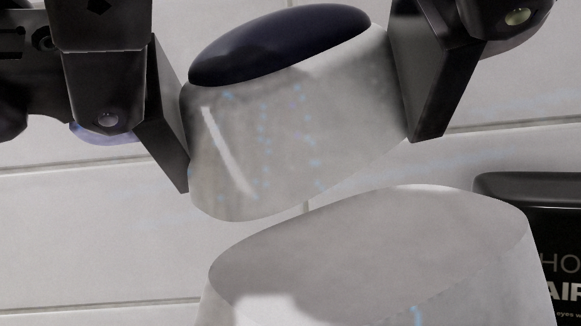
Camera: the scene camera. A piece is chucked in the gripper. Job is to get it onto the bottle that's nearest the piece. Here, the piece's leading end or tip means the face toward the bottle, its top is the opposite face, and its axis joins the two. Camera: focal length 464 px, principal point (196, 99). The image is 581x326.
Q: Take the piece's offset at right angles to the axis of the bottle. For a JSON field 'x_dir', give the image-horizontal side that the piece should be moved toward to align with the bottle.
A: right

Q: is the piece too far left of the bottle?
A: yes

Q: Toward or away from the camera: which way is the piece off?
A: Away from the camera

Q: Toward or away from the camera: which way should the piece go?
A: Toward the camera

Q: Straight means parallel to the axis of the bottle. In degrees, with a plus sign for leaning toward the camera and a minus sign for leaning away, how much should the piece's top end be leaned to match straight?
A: -9°

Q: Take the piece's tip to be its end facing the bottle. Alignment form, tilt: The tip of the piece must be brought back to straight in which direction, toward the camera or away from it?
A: The tip must be brought back 9° toward the camera.

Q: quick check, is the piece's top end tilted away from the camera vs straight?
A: no

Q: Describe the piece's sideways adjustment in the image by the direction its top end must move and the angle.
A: Right, 7°

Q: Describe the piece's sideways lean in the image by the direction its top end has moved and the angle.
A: Left, 7°

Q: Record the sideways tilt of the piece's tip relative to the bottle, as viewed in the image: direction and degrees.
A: Right, 7°
